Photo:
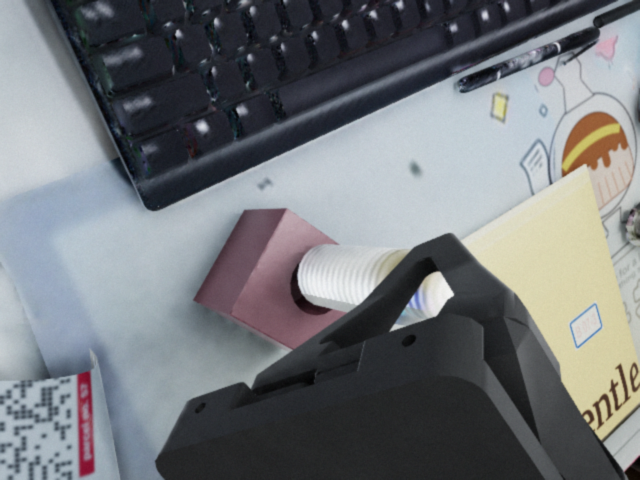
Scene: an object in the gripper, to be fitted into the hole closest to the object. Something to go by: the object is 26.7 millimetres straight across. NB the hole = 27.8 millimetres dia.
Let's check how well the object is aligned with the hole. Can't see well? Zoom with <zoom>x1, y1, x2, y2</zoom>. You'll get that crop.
<zoom>240, 170, 470, 400</zoom>
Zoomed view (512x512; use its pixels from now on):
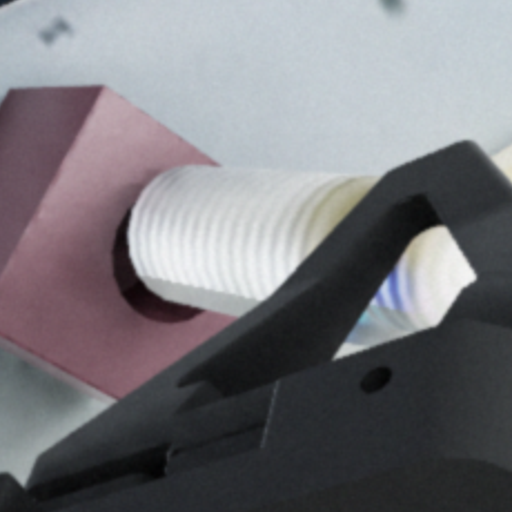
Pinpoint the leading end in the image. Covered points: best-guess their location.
[183, 233]
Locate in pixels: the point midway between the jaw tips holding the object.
[480, 234]
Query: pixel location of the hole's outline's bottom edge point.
[161, 323]
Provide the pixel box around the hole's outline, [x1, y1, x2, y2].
[112, 185, 232, 322]
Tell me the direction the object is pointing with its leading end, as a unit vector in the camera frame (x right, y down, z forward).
[-0.51, -0.02, 0.86]
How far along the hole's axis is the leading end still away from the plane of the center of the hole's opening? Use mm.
5.7 mm
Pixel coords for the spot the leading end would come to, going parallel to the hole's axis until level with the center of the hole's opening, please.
[169, 230]
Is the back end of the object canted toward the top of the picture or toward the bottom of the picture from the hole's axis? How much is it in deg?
1° up
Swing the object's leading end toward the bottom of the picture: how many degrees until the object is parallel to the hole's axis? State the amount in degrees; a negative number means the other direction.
-1
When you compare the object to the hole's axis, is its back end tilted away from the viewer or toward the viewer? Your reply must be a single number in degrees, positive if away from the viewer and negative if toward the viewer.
+1
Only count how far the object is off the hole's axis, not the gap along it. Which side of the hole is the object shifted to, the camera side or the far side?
The camera side, 2.2 mm.
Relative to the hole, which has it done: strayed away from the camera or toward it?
toward
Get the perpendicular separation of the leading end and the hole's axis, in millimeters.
4.9
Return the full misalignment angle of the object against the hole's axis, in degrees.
1
